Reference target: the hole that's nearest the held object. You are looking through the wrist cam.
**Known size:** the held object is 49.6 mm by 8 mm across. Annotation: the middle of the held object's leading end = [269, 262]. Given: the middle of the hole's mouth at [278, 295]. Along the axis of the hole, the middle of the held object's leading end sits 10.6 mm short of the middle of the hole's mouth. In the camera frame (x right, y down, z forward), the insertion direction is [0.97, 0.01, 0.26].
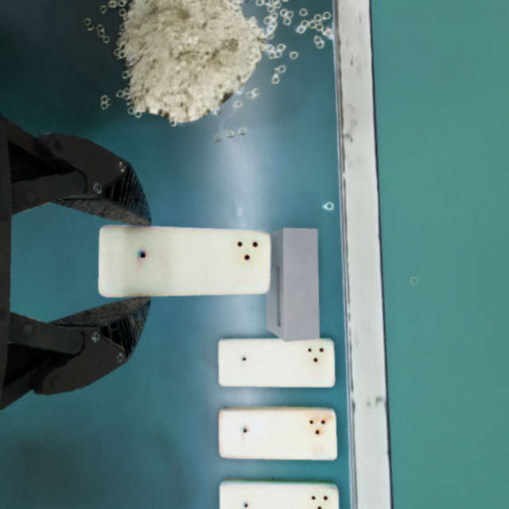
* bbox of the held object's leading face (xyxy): [267, 233, 271, 291]
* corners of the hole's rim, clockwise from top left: [276, 265], [279, 265], [280, 327], [276, 324]
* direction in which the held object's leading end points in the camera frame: [0.97, 0.02, 0.26]
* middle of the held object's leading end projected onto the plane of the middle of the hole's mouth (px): [282, 262]
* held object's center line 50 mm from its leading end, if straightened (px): [206, 262]

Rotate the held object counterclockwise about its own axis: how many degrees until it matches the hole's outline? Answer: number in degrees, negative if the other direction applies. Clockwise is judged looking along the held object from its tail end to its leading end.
2.2

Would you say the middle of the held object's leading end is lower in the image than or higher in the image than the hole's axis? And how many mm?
higher, 28 mm

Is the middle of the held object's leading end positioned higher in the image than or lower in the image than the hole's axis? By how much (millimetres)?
higher, 28 mm

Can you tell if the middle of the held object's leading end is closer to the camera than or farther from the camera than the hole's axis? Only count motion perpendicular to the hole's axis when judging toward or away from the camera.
closer

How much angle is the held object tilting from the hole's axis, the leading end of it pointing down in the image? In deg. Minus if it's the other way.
0.5

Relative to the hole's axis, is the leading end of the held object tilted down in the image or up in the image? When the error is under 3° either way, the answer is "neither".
neither
